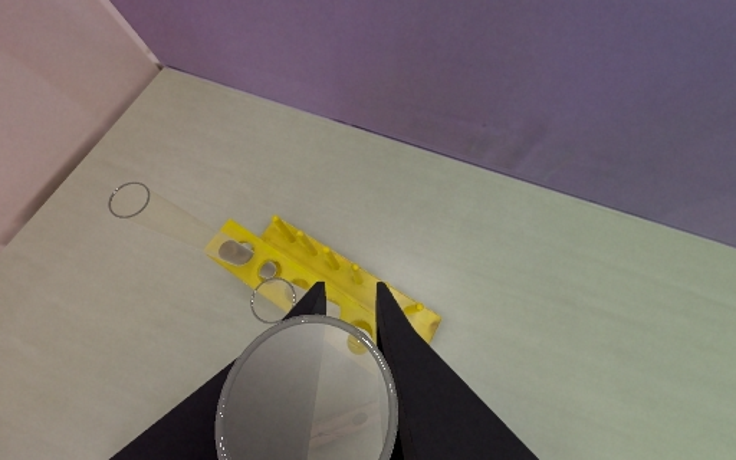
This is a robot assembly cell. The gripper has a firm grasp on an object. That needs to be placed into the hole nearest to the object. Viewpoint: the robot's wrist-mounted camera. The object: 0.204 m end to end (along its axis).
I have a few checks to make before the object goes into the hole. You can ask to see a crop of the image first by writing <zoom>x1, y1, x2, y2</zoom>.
<zoom>290, 270, 440, 420</zoom>
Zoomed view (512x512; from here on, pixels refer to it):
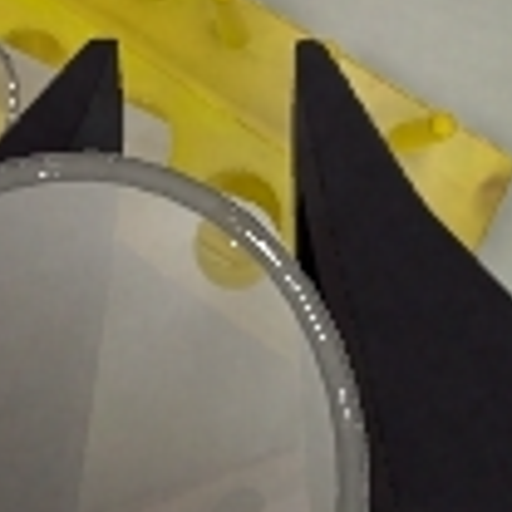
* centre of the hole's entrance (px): (236, 218)
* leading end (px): (236, 243)
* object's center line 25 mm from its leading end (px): (233, 247)
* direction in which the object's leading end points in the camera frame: [0.00, 0.35, 0.94]
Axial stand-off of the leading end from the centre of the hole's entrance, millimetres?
Unclear from nearly end-on: roughly 0 to 24 mm. A side view would settle it.
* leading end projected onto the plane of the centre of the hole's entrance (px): (237, 242)
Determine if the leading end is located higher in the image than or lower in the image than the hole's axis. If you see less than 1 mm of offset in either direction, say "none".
lower
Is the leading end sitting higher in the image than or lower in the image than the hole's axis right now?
lower
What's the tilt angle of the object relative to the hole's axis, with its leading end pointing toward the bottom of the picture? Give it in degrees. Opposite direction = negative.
1
